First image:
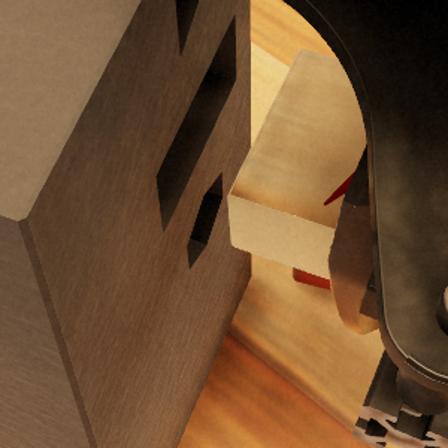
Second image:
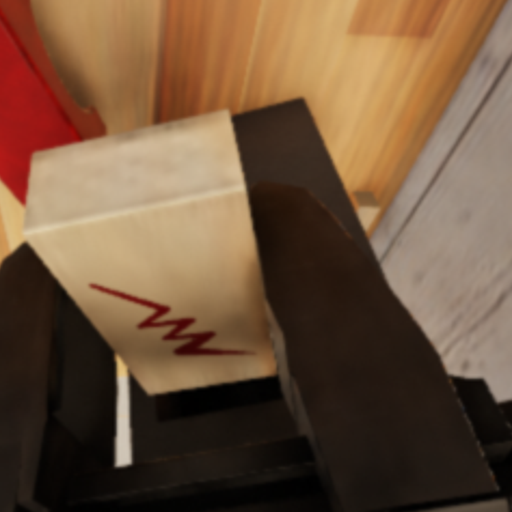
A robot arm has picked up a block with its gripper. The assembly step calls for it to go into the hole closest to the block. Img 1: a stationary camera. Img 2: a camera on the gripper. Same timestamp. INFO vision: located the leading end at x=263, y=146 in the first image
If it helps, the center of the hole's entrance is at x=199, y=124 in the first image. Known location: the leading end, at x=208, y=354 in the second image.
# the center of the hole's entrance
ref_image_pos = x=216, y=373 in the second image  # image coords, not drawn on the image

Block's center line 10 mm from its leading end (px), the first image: x=326, y=165
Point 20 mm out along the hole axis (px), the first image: x=323, y=164
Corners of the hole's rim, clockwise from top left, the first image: x=235, y=12, x=236, y=79, x=163, y=234, x=155, y=176
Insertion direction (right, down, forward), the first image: [-0.89, -0.31, 0.32]
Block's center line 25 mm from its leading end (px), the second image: x=186, y=301
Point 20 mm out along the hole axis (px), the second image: x=199, y=334
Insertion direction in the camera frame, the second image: [0.24, 0.60, 0.76]
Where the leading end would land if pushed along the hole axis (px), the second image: x=216, y=373
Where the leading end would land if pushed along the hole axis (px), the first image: x=198, y=125

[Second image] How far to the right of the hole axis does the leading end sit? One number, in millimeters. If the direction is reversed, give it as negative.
0.2

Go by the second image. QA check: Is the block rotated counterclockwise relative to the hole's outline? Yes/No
No

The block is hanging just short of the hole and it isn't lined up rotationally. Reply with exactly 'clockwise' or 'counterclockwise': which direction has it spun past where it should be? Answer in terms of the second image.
clockwise

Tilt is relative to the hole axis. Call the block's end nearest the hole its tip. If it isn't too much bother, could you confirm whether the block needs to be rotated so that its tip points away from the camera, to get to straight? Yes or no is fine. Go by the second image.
No

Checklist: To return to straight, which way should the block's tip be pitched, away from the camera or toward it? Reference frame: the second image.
The tip should be pitched 3.7° toward the camera.
